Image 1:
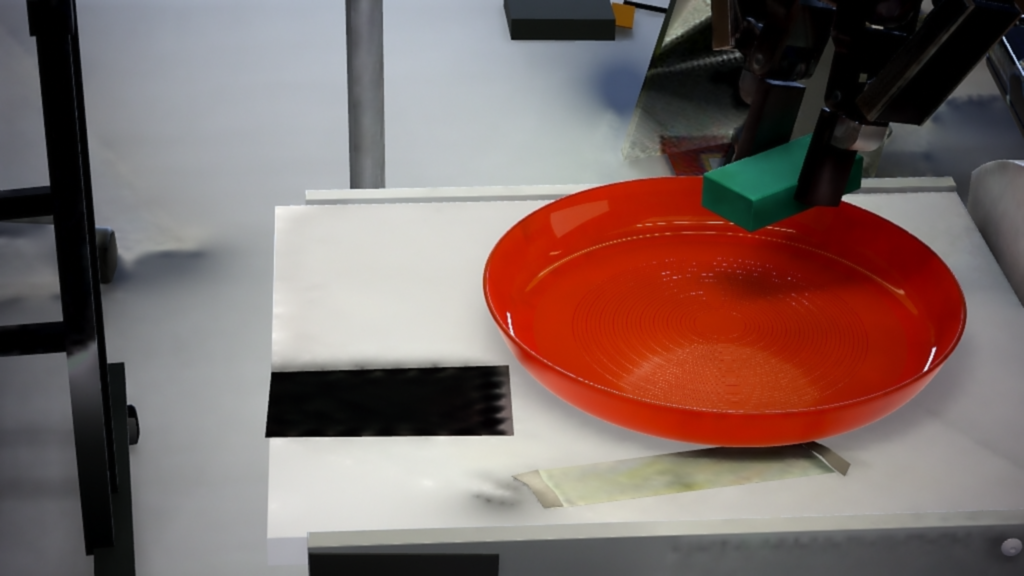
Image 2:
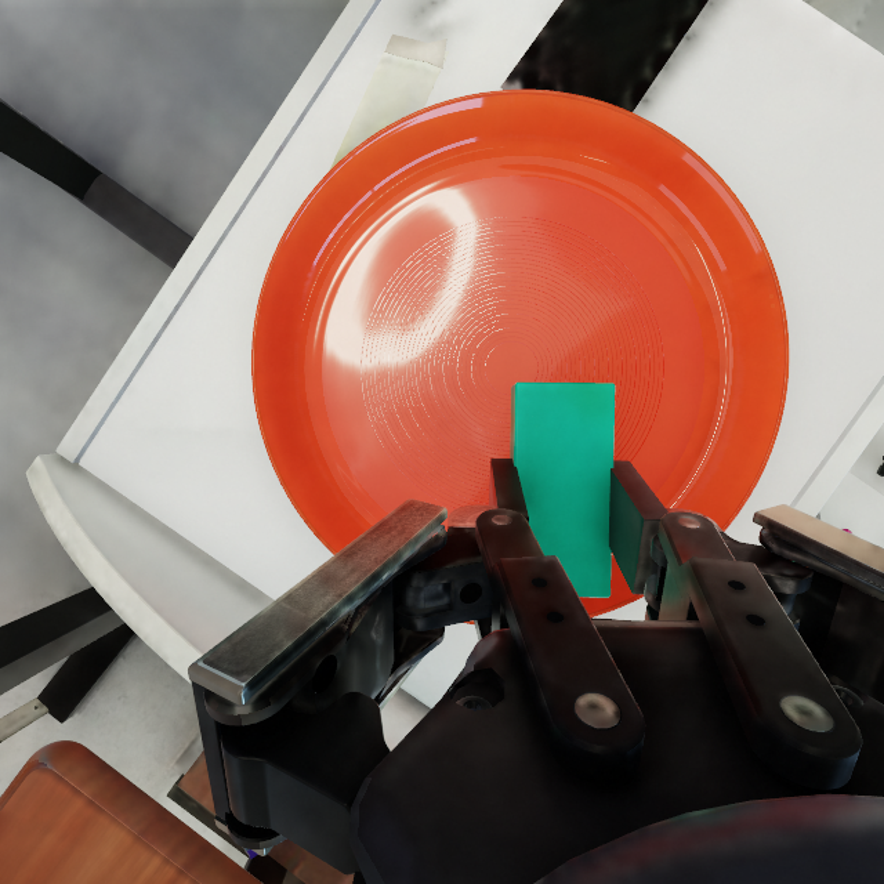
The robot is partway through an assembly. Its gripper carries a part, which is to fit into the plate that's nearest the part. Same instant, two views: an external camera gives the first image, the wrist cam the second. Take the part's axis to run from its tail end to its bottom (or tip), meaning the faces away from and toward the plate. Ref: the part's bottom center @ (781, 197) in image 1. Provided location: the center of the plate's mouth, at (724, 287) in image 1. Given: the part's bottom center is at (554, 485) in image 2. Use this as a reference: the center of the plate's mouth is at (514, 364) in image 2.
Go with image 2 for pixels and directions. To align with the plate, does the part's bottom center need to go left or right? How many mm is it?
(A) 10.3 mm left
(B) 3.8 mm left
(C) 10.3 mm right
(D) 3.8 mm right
A
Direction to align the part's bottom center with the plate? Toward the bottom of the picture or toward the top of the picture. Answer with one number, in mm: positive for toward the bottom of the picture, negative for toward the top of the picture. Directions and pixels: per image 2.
-39.3
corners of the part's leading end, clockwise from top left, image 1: (700, 206), (810, 164), (861, 189), (750, 233)
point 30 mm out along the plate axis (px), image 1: (729, 218)
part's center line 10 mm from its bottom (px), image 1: (783, 175)
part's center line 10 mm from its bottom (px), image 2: (560, 488)
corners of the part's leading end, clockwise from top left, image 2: (510, 385), (603, 386), (598, 584), (507, 582)
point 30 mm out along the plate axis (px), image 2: (524, 353)
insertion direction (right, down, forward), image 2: [0.03, -0.02, 1.00]
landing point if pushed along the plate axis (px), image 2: (544, 479)
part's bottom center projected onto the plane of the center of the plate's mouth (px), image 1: (777, 246)
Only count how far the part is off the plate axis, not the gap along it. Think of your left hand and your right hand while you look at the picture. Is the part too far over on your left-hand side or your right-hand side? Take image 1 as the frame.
It's too far over on the right-hand side.
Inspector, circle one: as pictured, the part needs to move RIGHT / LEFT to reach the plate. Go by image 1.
Left
